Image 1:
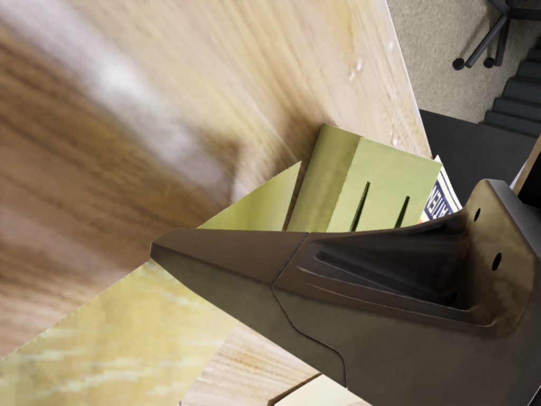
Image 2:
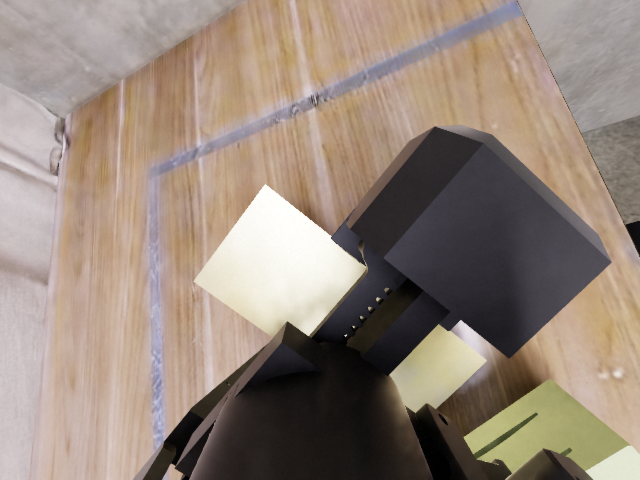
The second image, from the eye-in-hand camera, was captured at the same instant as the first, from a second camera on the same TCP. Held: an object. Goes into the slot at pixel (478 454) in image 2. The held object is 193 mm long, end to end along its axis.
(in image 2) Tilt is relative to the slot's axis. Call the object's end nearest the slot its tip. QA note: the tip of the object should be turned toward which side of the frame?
Left
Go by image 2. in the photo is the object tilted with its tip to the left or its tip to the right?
right
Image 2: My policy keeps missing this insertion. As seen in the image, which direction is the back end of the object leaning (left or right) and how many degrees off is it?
Left, 8.5 degrees
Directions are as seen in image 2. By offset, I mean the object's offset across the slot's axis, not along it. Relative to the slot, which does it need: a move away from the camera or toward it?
toward
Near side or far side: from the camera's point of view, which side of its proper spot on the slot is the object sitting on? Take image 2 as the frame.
Far side
